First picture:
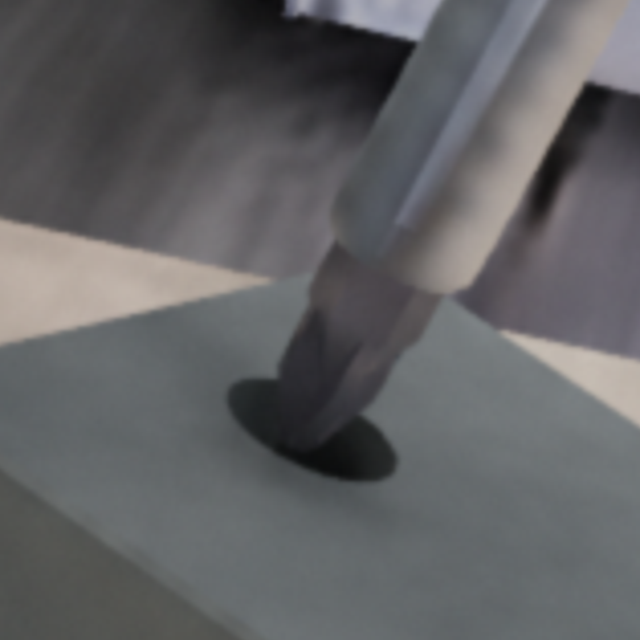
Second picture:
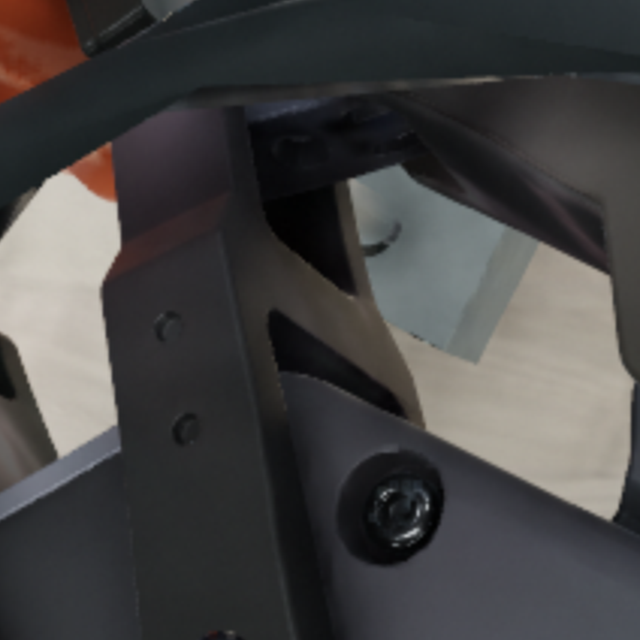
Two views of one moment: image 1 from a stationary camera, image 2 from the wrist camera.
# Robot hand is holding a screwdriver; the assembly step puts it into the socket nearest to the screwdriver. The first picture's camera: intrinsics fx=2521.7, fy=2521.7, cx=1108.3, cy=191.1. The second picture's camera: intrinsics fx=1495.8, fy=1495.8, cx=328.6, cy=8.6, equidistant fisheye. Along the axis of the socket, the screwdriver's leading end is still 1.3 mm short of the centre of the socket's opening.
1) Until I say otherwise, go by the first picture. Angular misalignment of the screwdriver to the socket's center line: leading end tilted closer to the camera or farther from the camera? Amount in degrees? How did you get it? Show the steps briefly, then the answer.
If it were straight, the screwdriver would be seen about 66° from end-on
It's seen about 71° from end-on
Its back end leans 71 - 66 = 5° farther from the camera, so its leading end points closer to the camera
So: 5° closer
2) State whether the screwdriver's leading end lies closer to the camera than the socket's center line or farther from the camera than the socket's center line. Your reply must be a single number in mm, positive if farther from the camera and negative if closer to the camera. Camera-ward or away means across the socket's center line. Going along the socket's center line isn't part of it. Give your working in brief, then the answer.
The first picture: leading end at [293, 442], socket at [313, 429]
The second picture: leading end at [393, 232], socket at [366, 227]
Let g be the gap along the axis, d the offset away from the first picture's camera, and s the offset to the right in the first picture
s ≈ -0.7 mm
In the first picture it looks -1.3 mm out along the axis: 0.91 g + 0.41 d = -1.3
In the second picture it looks -5.0 mm out along the axis: 0.3 g + 0.85 d + 0.43 s = -5.0
Solving: g = 1.3 mm, d = -6.0 mm
So: -6.0
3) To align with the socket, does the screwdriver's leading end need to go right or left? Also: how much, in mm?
0.7 mm right
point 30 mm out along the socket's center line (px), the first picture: [522, 43]
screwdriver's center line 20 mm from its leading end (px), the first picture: [441, 172]
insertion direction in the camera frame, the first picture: [-0.51, 0.84, 0.19]
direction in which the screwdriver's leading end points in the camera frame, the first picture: [-0.50, 0.86, 0.10]
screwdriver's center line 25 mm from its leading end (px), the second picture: [350, 209]
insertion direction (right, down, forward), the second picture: [0.27, 0.30, 0.92]
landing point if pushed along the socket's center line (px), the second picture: [395, 233]
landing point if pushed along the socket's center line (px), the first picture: [284, 459]
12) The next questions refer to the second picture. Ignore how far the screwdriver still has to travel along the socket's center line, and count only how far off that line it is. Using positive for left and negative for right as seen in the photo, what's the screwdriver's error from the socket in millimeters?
-5.9 mm
